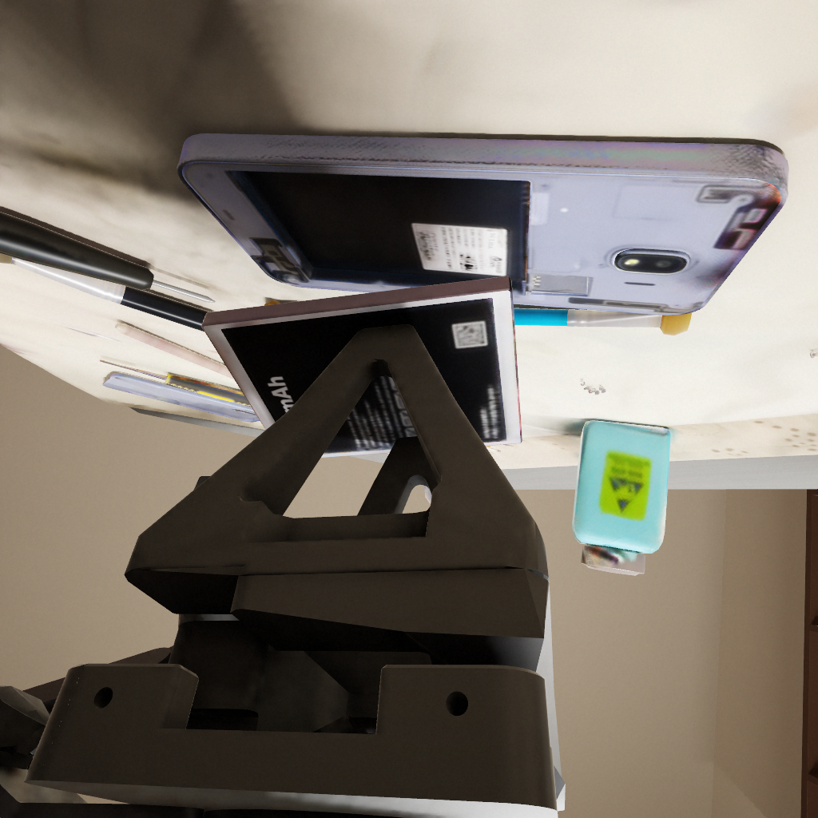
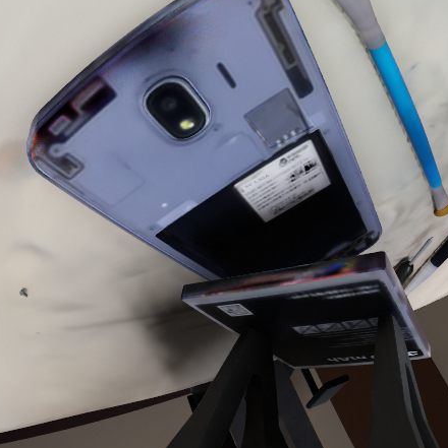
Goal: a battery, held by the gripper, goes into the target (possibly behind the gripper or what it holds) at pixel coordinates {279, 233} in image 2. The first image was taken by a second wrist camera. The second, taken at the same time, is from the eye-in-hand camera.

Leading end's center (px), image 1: [378, 377]
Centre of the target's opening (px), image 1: [396, 241]
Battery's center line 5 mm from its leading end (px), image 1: [377, 390]
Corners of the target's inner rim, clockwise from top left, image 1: [225, 169], [531, 180], [526, 296], [310, 280]
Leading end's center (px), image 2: [325, 323]
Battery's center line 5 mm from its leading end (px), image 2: [324, 336]
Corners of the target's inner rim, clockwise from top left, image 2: [152, 235], [320, 127], [368, 231], [255, 299]
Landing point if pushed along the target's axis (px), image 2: [278, 230]
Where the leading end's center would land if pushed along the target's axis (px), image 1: [402, 242]

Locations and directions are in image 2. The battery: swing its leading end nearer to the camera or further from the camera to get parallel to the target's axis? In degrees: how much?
Nearer, 6°

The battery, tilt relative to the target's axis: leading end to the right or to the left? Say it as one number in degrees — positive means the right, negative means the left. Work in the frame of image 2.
27

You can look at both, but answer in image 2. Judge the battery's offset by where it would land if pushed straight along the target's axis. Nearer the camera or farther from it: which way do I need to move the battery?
Farther from it.

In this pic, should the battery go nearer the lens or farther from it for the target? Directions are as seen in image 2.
Farther

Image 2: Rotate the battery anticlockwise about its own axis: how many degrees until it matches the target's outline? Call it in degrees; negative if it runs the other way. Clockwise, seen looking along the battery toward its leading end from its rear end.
-3

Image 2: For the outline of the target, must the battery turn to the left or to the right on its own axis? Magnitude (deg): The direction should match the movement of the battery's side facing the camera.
Right, 3°
